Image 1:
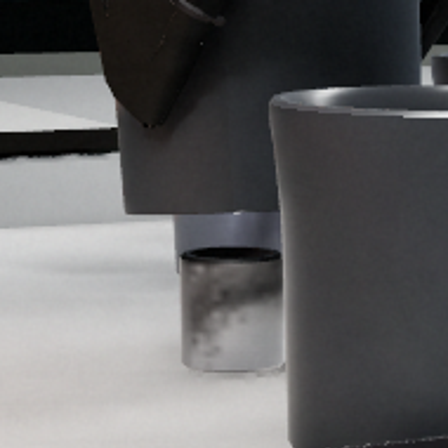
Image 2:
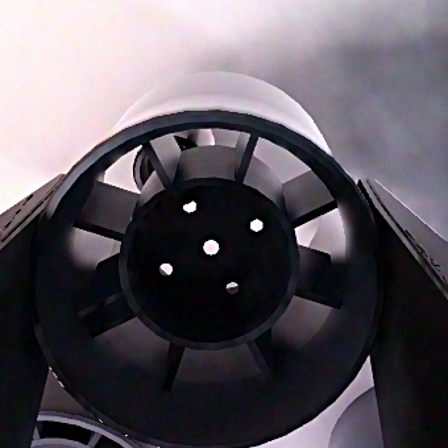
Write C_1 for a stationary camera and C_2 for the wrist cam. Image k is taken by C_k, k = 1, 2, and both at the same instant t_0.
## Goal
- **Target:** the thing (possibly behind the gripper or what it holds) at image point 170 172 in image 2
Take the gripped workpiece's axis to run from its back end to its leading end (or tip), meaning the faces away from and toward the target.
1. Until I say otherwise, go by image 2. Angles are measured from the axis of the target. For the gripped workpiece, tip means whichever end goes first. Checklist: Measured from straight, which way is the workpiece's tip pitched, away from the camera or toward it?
The tip is pitched 6° away from the camera.
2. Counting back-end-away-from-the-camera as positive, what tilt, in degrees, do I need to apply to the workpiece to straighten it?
6 degrees
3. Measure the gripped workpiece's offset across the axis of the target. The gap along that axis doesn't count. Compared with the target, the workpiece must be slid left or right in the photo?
Left
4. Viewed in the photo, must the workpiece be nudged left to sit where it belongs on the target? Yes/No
Yes
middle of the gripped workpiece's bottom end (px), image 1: (275, 206)
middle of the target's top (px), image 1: (232, 252)
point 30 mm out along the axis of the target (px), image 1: (229, 76)
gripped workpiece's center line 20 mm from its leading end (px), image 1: (269, 91)
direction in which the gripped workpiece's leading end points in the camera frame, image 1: [0.05, 0.99, 0.11]
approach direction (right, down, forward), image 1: [-0.01, 0.98, 0.19]
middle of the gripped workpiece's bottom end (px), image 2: (216, 187)
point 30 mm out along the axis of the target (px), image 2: (152, 232)
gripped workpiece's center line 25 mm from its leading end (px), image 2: (212, 228)
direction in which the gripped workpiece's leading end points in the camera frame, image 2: [-0.03, -0.12, 0.99]
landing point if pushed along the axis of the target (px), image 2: (218, 174)
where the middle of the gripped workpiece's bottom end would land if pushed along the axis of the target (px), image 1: (276, 246)
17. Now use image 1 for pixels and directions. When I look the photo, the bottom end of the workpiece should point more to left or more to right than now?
left
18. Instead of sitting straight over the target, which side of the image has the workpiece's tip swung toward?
Right
